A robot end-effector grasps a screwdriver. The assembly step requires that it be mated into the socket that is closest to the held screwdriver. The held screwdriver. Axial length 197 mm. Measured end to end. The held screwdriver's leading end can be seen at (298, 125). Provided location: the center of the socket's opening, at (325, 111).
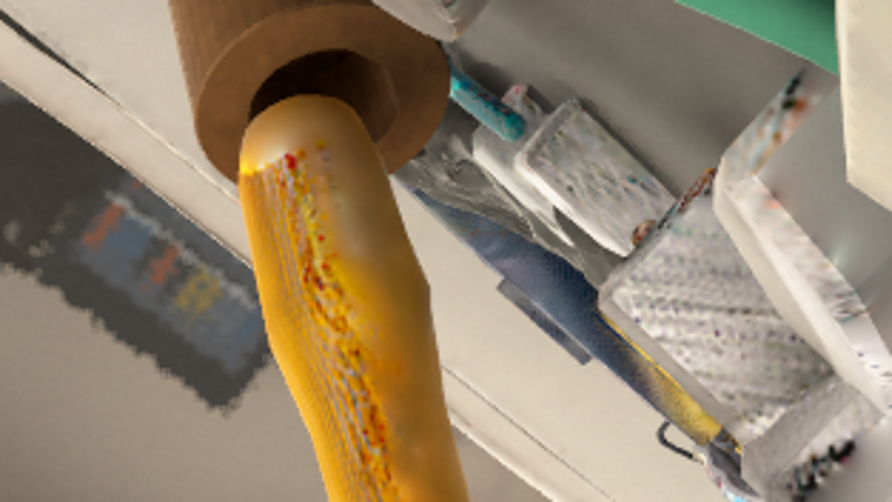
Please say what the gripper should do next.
Tilt the screwdriver's back end 2 degrees to the near side, pivoting on its leading end. Shift the screwdriver 4 mm right. Then guide it straight in.

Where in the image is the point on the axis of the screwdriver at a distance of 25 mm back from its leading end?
(334, 262)

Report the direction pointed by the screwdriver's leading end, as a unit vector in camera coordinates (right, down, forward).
[-0.23, -0.87, 0.43]

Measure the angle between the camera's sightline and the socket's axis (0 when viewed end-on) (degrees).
46 degrees

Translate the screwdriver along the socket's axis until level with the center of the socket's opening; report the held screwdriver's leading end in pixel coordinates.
(296, 117)
